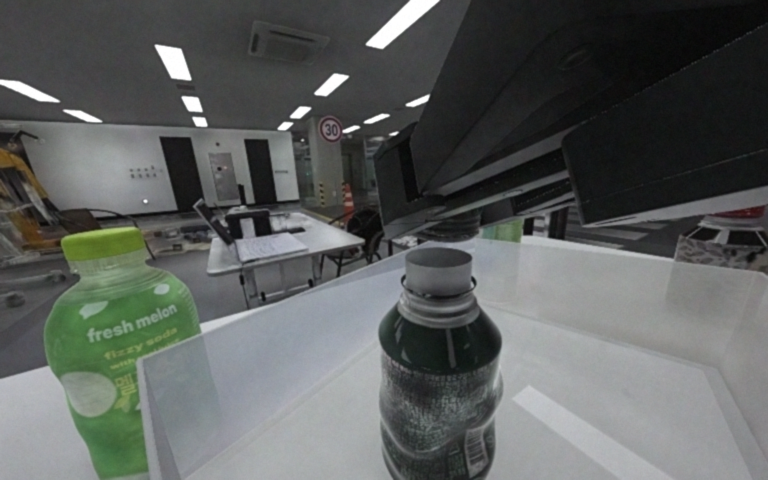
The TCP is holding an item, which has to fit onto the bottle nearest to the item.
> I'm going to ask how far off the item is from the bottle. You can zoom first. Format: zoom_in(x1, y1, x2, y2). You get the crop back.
zoom_in(390, 190, 500, 300)
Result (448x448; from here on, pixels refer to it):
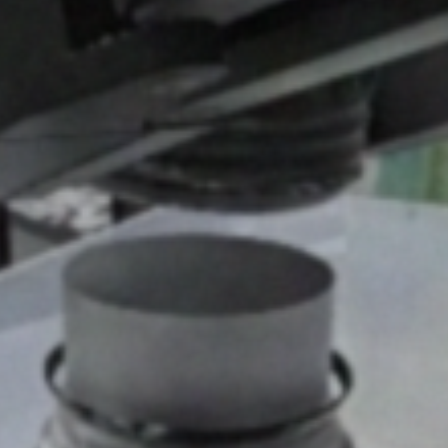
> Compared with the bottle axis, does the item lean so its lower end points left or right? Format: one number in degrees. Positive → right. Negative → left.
-6.8
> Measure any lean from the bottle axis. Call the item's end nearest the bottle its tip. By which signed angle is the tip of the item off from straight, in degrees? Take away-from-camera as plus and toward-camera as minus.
+3.9°
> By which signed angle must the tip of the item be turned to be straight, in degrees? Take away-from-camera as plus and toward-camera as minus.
-3.9°
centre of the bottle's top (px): (194, 269)
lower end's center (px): (194, 166)
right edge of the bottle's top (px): (335, 271)
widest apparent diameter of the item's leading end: 319 px
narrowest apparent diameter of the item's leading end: 87 px
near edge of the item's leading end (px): (192, 216)
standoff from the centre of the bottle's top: 13 mm
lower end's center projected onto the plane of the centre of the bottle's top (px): (194, 269)
